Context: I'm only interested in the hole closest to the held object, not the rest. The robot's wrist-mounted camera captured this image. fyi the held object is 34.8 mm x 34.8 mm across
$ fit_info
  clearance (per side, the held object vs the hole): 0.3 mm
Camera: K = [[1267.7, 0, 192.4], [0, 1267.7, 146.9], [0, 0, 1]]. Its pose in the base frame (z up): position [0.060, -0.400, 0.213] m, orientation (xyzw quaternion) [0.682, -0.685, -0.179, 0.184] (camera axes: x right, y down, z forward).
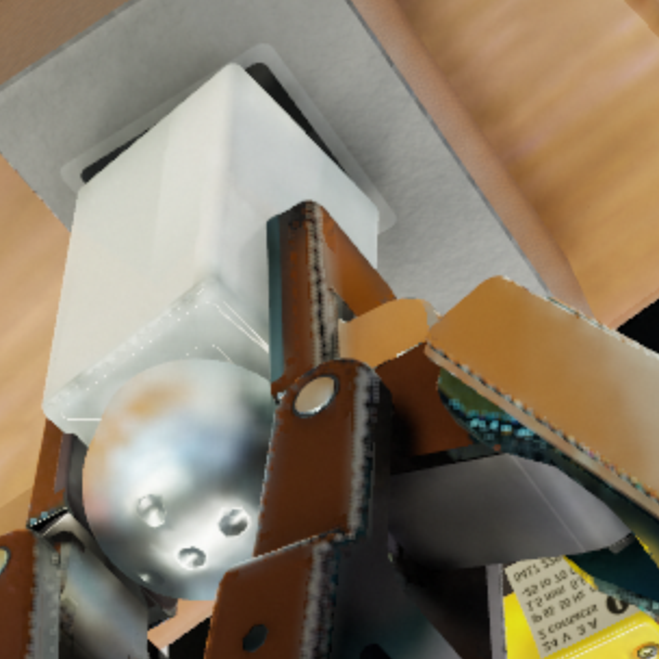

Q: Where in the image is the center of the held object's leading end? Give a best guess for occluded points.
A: (227, 200)

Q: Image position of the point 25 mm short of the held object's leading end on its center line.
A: (218, 282)

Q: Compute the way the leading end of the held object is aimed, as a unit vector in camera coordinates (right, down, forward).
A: [0.07, -0.43, 0.90]

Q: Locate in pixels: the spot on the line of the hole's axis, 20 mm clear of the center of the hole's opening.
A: (234, 268)

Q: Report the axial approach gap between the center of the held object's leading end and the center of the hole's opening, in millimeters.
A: 2.0

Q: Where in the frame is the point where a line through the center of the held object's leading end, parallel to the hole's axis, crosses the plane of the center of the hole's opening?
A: (227, 193)

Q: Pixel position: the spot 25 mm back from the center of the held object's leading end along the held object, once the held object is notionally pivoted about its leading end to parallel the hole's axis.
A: (233, 293)

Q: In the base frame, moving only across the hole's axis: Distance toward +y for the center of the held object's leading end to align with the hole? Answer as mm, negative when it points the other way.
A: -0.5

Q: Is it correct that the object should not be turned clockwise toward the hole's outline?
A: No

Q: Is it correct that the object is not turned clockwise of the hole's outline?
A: Yes

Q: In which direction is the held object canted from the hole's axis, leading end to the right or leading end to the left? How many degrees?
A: 4 degrees right

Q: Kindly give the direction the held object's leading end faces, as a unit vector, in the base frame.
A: [-0.08, -0.08, -0.99]

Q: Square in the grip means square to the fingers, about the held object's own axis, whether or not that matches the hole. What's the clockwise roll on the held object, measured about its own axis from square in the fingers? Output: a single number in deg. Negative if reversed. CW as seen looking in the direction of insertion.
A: -7

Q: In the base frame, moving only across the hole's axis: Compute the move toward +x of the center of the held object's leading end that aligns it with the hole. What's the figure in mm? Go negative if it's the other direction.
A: -0.6

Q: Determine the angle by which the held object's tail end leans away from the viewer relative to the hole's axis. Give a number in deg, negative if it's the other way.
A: -5

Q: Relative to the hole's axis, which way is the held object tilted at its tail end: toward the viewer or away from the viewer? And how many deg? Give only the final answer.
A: 5 degrees toward

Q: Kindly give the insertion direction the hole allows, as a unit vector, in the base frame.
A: [0.00, 0.00, -1.00]
